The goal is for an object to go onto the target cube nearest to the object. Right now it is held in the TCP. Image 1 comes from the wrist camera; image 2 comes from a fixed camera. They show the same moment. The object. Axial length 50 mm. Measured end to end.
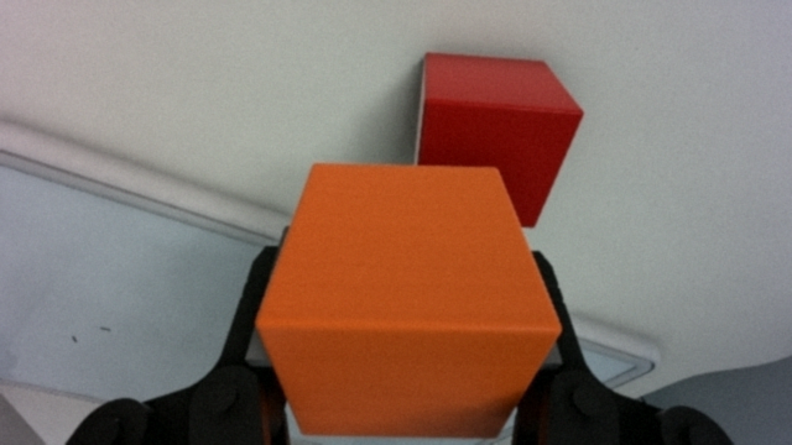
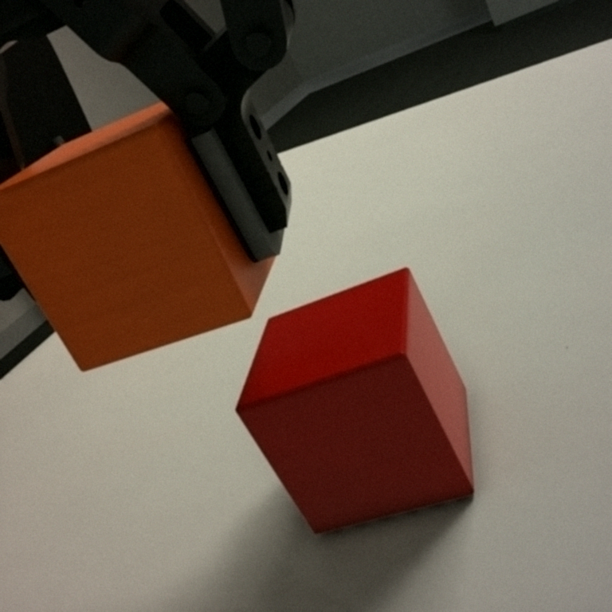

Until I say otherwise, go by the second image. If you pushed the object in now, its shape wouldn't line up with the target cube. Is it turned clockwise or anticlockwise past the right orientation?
It's turned anticlockwise past it.
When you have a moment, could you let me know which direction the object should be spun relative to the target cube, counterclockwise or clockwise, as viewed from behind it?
Clockwise
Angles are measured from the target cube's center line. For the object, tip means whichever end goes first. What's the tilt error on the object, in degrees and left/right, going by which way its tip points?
4° left
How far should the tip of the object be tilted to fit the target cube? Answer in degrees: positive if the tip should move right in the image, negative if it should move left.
+4°
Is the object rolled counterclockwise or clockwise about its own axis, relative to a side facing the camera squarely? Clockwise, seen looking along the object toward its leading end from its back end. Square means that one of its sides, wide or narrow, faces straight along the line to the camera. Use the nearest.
clockwise
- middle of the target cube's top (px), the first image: [487, 173]
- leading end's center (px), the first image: [402, 232]
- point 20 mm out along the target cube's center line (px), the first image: [495, 209]
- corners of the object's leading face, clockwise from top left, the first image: [311, 160], [498, 165], [468, 284], [330, 281]
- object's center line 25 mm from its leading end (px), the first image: [402, 296]
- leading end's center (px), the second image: [190, 302]
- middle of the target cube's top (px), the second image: [326, 332]
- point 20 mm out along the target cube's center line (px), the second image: [294, 275]
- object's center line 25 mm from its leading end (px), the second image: [147, 223]
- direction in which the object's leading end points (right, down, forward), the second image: [0.39, 0.84, 0.38]
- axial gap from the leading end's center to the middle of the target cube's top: 26.5 mm
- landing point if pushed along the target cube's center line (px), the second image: [235, 376]
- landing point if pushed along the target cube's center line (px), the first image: [405, 183]
